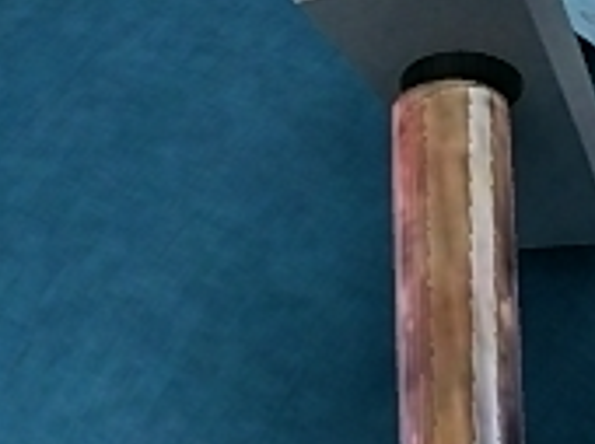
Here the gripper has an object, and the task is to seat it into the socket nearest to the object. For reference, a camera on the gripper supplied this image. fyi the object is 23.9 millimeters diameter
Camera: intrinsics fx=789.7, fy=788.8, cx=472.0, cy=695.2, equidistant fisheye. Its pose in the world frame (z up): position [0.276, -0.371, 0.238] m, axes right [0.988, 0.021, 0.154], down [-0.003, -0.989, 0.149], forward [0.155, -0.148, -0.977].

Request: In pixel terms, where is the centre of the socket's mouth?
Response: [461, 85]
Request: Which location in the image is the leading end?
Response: [449, 103]
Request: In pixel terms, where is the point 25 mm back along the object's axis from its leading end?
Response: [453, 204]
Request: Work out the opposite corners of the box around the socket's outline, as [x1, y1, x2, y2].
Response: [399, 51, 523, 116]
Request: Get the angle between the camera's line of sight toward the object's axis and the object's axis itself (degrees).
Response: 60
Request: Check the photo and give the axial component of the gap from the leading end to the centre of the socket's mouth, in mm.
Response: 5
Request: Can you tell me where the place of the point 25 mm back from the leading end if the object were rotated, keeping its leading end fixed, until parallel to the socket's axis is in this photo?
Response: [446, 200]
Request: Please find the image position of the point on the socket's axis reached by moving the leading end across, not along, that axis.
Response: [461, 102]
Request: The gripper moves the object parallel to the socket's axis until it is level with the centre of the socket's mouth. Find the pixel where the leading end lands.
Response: [450, 86]
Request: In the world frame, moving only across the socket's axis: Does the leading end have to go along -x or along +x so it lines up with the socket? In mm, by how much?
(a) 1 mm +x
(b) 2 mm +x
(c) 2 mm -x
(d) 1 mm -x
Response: b
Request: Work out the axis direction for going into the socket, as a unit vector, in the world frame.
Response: [0.00, 1.00, 0.00]
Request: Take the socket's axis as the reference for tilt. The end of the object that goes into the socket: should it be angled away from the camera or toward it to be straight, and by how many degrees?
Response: Away from the camera, 4°
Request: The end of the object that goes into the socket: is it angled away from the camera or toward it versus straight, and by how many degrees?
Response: Toward the camera, 4°
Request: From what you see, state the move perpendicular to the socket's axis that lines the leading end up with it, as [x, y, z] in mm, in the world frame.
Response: [2.3, 0.0, 0.7]
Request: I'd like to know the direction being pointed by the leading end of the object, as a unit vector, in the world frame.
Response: [-0.07, 1.00, 0.06]
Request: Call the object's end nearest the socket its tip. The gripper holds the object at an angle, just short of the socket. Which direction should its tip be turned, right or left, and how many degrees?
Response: Right, 3 degrees
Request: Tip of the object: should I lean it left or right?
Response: Right.
